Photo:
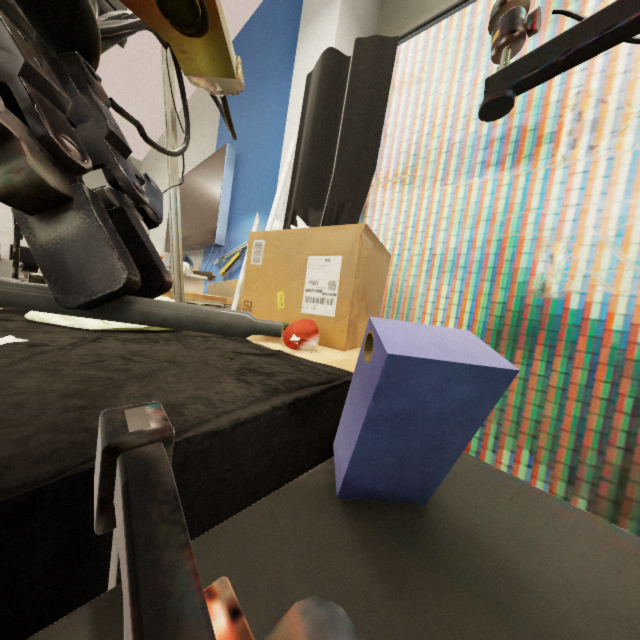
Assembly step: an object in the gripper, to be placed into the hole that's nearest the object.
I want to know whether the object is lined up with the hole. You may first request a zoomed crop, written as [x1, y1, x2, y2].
[140, 200, 410, 470]
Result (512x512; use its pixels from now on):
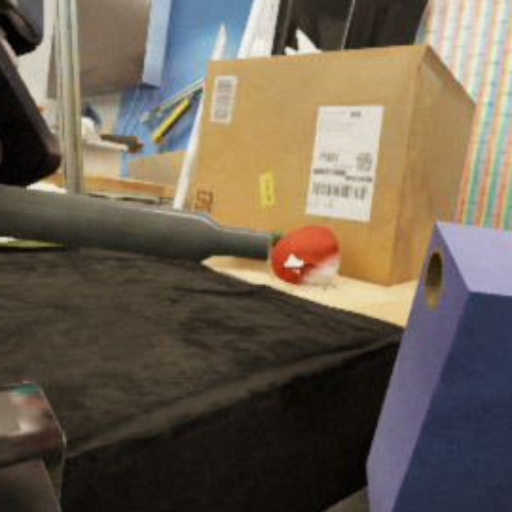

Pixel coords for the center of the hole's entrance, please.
(433, 277)

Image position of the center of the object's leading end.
(270, 246)

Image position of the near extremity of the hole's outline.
(441, 278)

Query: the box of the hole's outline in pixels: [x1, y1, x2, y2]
[425, 252, 442, 303]

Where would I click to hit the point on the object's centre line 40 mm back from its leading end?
(63, 218)

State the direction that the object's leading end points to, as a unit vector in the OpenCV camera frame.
[0.99, 0.14, 0.06]

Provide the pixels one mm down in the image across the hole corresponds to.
4.5

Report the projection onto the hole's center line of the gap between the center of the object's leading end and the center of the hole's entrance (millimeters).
36.4 mm

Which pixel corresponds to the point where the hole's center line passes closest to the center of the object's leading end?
(271, 256)

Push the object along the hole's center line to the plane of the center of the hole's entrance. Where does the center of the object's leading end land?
(446, 269)

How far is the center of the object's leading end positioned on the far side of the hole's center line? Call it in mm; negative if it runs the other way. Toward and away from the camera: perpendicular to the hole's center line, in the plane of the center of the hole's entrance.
-8.2

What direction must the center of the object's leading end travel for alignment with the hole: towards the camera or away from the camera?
away
